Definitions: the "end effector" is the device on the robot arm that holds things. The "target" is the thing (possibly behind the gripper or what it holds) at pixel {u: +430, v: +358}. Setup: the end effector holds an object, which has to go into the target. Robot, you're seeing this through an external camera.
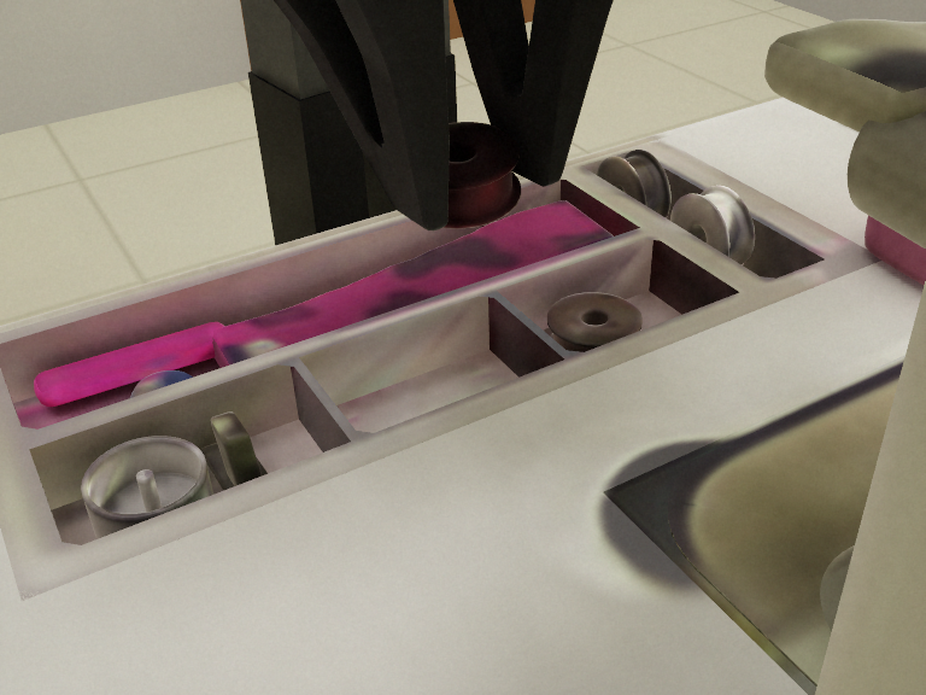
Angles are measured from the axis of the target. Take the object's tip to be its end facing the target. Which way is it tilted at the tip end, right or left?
right
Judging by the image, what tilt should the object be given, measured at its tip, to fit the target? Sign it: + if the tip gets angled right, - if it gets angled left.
-3°
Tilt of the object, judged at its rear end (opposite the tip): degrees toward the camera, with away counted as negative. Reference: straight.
7°
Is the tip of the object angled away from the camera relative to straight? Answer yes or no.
yes
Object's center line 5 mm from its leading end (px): [460, 170]
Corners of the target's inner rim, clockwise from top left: [298, 357], [488, 292], [565, 359], [361, 438]
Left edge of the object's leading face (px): [404, 199]
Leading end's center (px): [462, 194]
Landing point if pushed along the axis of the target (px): [468, 360]
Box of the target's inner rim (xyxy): [298, 292, 565, 438]
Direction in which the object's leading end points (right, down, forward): [0.07, 0.74, 0.67]
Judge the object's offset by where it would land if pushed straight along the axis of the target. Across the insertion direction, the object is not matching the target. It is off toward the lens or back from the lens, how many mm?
Toward the lens, 1.4 mm.
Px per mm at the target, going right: 5.1
